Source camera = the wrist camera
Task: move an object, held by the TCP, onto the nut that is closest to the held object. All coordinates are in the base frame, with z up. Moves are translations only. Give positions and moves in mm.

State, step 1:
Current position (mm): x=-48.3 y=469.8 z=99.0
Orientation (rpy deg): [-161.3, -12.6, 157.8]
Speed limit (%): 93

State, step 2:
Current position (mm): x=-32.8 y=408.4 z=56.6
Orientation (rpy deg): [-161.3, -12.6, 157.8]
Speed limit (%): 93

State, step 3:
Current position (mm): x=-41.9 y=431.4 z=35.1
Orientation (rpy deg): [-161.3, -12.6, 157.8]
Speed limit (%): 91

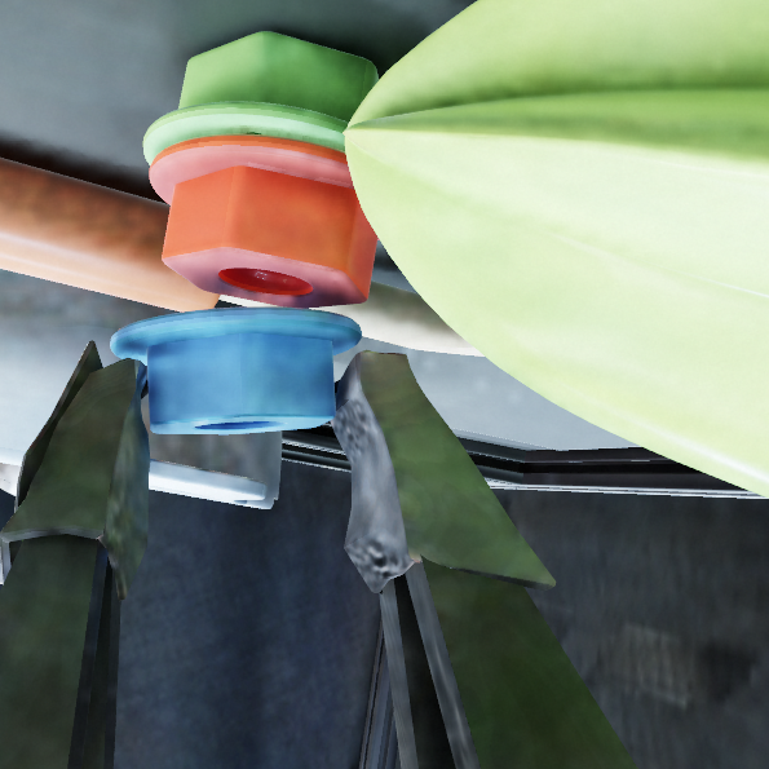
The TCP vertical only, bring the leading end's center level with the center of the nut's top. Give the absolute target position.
x=-41.9 y=431.4 z=29.9
